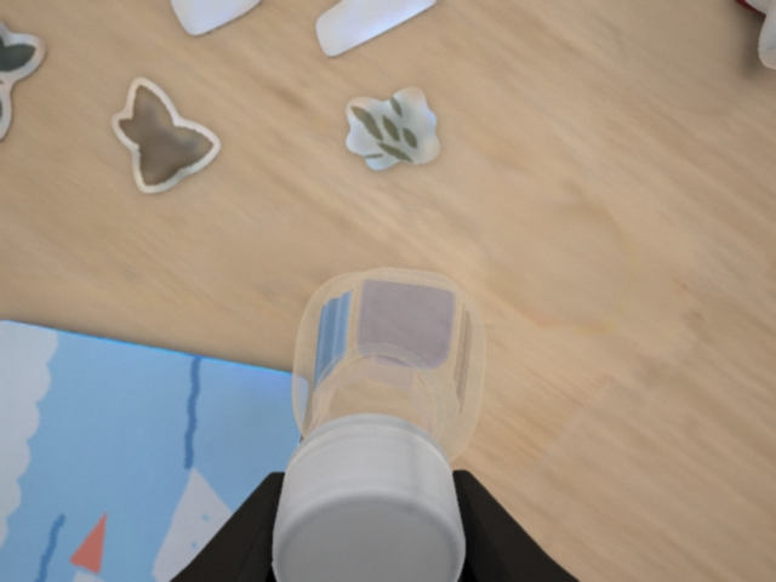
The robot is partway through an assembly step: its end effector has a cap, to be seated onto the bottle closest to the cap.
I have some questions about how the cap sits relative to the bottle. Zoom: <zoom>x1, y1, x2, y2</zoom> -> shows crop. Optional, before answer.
<zoom>220, 242, 560, 582</zoom>
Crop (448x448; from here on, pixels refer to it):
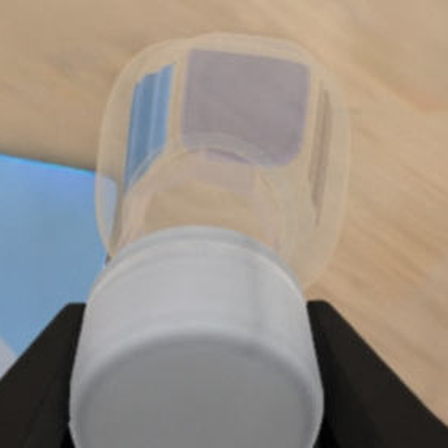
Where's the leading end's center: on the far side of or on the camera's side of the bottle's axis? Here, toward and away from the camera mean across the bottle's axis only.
far side
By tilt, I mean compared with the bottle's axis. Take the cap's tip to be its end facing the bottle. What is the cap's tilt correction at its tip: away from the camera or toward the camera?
The tip needs 18° away from the camera.
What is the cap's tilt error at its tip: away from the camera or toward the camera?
The tip is off by 18° toward the camera.
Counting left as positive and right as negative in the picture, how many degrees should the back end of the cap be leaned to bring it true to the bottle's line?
10°
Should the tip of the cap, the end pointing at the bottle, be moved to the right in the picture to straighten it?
Yes
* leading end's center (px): [196, 305]
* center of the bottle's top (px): [197, 250]
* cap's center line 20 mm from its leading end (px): [195, 417]
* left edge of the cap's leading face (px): [93, 288]
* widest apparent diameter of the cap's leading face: 208 px
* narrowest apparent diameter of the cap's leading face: 162 px
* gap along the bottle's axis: 9 mm
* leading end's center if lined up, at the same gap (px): [191, 270]
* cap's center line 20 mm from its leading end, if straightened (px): [179, 369]
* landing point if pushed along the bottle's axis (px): [201, 283]
